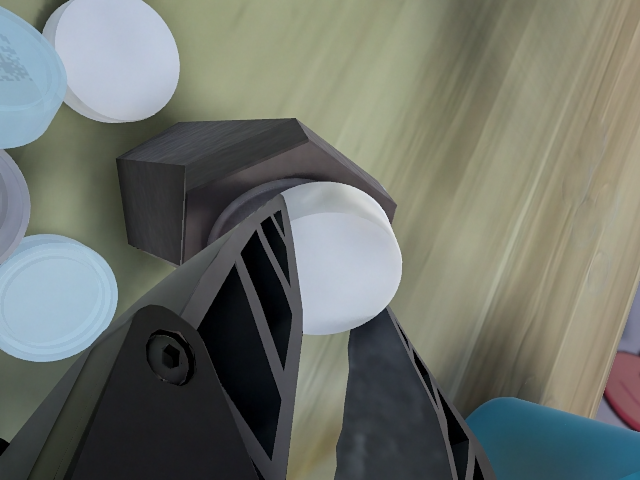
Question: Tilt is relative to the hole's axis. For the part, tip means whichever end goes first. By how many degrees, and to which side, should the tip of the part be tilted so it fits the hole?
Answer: 8° to the left
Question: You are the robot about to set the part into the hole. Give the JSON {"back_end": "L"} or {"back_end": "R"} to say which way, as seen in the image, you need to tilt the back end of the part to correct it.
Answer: {"back_end": "R"}
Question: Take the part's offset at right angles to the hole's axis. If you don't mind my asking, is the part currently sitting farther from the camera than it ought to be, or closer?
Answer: closer
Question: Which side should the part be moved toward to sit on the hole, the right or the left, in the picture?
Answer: left
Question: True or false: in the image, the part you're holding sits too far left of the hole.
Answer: False
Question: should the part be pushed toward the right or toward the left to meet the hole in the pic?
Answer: toward the left
